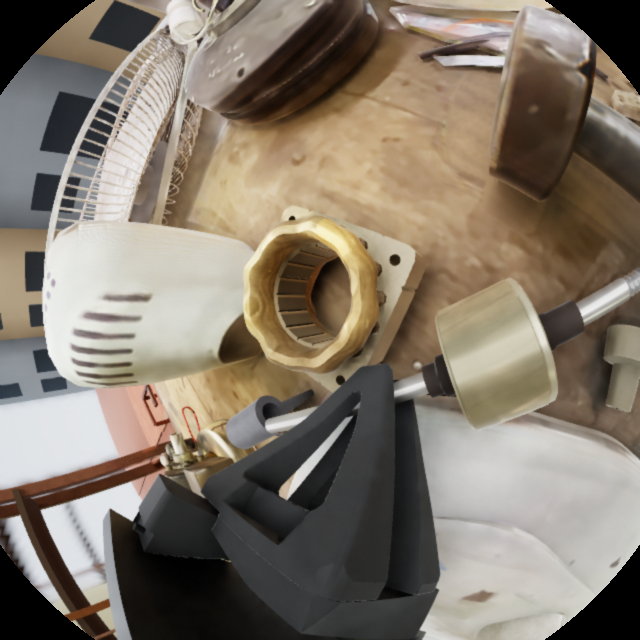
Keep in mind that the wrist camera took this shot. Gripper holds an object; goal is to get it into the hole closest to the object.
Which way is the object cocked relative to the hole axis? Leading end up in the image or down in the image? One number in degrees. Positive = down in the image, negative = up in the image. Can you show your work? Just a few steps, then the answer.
Leading end at (269, 426)
50 mm back along its center line: (350, 406)
If it were straight, that would be at (339, 384)
The difference has a component of 24.5 px down in the image
At about 2.46 px/mm, that's 24.5 / 2.46 = 10.0 mm
Its rear end leans asin(10.0 / 50) = 12° that way, so its leading end points up in the image
Answer: -12
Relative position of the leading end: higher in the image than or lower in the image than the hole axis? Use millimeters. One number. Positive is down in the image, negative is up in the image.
4.9
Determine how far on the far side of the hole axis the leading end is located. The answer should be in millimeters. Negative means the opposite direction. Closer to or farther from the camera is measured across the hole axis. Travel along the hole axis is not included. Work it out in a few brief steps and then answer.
Leading end at (269, 426), hole at (272, 413)
Gap along the axis ≈ 1.3 mm
Pushed straight in, it lands at (268, 426)
Its miss has a component of 10.7 px closer to the camera
Scale that way ≈ 1.41 px/mm
Offset = 10.7 / 1.41 = 7.6 mm
Answer: -7.6
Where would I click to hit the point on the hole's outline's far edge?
(280, 409)
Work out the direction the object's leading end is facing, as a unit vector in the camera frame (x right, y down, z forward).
[-0.76, 0.40, 0.51]
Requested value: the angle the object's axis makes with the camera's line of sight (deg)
41
